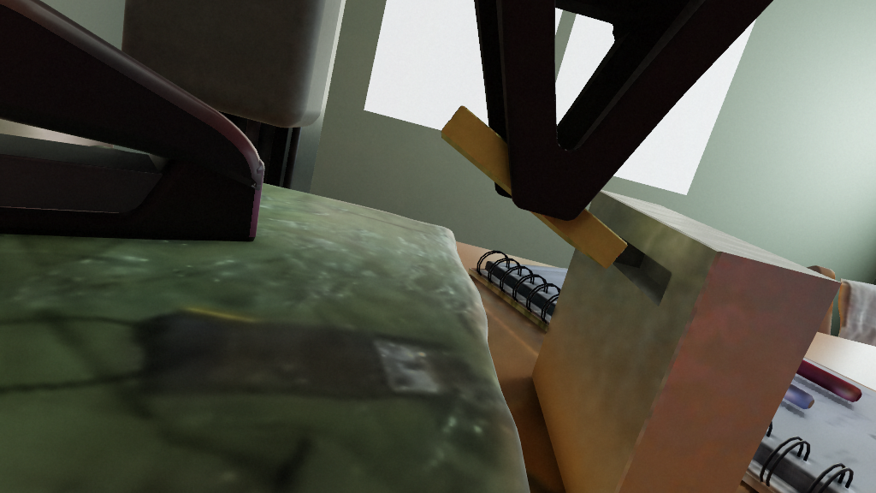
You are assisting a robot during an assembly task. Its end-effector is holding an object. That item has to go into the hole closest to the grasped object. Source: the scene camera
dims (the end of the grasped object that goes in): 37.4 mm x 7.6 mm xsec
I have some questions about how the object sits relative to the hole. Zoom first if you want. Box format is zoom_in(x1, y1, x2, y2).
zoom_in(320, 0, 750, 430)
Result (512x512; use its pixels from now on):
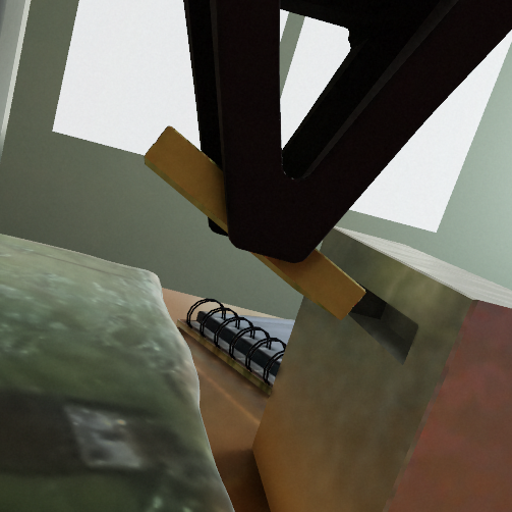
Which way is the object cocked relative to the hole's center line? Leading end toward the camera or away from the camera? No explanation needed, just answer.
Away
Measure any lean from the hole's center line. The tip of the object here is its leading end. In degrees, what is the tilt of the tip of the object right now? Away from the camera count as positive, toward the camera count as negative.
+3°
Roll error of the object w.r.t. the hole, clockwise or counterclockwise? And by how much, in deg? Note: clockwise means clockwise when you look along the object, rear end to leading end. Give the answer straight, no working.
5° counterclockwise
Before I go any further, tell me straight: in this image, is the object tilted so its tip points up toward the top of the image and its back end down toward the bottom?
No
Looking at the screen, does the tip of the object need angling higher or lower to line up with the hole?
Higher
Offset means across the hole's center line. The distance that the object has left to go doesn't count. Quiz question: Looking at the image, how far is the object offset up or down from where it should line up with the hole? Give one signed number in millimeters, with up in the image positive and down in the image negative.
+3 mm
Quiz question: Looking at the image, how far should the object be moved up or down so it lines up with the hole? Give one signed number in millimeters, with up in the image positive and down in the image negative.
-3 mm
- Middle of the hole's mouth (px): (375, 316)
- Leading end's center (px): (326, 291)
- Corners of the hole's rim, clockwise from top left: (355, 279), (419, 325), (403, 365), (343, 310)
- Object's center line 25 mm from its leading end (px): (244, 221)
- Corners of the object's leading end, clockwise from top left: (314, 267), (370, 293), (343, 322), (294, 289)
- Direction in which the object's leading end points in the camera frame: [0.78, 0.62, 0.11]
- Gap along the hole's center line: 13 mm
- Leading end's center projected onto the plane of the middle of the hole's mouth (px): (379, 304)
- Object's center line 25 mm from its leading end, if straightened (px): (221, 263)
